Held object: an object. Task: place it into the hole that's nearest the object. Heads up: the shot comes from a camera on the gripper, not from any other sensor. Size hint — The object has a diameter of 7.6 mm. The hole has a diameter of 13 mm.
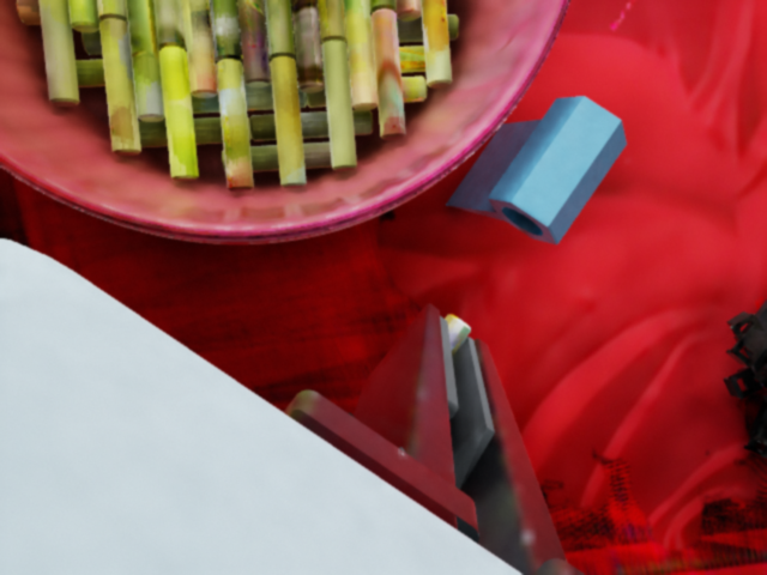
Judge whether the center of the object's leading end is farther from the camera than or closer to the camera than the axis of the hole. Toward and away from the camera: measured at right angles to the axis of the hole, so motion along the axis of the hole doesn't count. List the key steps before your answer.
Leading end at (460, 320), hole at (522, 221)
Gap along the axis ≈ 30.8 mm
Pushed straight in, it lands at (525, 227)
Its miss has a component of 2.6 px farther from the camera
Scale that way ≈ 0.94 px/mm
Offset = 2.6 / 0.94 = 2.8 mm
Answer: farther
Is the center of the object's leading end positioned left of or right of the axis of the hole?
right
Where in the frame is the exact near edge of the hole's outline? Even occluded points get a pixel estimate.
(525, 216)
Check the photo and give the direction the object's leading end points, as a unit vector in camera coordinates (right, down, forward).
[0.58, -0.81, 0.02]
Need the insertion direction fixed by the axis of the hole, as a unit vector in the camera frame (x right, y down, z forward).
[0.57, -0.82, 0.04]
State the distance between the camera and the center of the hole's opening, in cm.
17.1 cm
